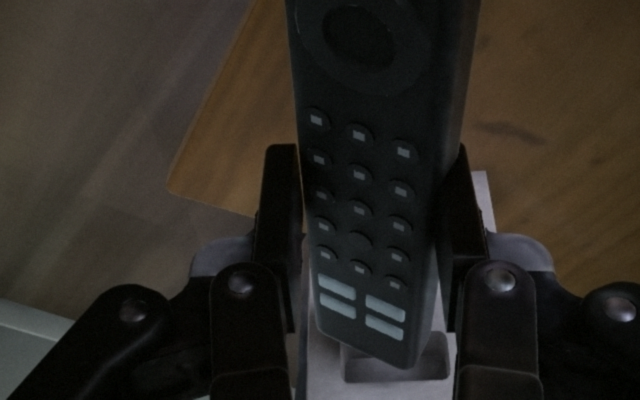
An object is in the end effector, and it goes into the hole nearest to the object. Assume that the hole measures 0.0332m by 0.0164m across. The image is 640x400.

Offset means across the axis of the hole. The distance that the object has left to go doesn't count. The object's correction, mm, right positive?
5.8 mm
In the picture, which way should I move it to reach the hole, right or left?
right
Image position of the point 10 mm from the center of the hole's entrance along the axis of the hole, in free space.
x=393, y=341
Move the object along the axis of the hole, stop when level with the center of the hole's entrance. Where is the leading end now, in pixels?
x=374, y=347
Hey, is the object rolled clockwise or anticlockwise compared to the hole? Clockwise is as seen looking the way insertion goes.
Clockwise
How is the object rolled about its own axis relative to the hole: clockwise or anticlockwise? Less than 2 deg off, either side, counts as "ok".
Clockwise
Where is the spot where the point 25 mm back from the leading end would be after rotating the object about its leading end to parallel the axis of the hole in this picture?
x=368, y=291
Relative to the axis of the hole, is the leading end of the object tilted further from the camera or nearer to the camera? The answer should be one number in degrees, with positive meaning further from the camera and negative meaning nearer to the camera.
0.4
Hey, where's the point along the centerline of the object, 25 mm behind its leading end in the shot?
x=374, y=291
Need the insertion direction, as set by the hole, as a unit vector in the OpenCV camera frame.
[0.11, 0.62, 0.77]
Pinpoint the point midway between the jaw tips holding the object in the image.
x=366, y=172
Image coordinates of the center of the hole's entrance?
x=394, y=356
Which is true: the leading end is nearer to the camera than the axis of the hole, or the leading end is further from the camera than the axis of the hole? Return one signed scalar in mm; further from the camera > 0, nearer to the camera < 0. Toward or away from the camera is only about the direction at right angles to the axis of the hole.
3.6
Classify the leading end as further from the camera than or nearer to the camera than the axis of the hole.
Further
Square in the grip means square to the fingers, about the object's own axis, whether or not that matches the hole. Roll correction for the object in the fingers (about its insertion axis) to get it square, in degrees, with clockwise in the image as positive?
-27.4°
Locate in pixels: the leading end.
x=373, y=334
